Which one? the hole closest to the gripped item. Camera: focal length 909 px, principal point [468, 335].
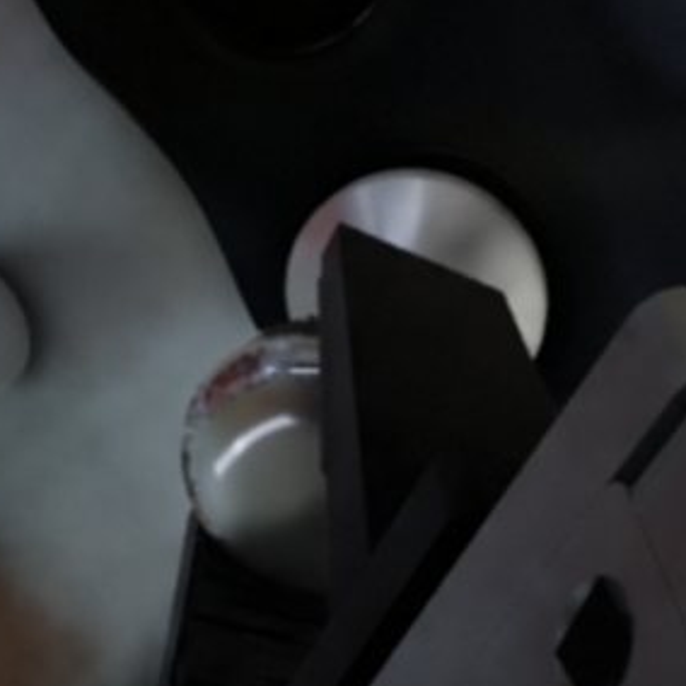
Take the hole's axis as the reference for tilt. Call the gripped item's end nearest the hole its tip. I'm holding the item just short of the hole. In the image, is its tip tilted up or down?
Up
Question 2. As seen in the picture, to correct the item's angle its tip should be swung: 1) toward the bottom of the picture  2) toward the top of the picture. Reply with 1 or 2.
1
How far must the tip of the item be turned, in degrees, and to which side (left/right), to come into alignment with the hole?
14 degrees, right
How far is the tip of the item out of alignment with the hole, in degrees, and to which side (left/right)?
14 degrees, left
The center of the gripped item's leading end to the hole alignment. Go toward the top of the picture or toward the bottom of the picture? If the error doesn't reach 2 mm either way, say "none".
none
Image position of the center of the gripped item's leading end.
[417, 296]
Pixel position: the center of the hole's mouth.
[434, 287]
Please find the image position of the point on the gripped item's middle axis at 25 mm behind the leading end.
[394, 338]
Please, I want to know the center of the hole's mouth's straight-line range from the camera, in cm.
21.3 cm
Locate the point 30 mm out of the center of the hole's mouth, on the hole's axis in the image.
[374, 327]
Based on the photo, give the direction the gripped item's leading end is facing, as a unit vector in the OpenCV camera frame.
[0.14, -0.37, 0.92]
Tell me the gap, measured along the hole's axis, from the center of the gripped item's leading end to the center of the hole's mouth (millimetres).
9
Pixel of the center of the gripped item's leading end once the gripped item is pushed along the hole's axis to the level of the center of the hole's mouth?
[434, 285]
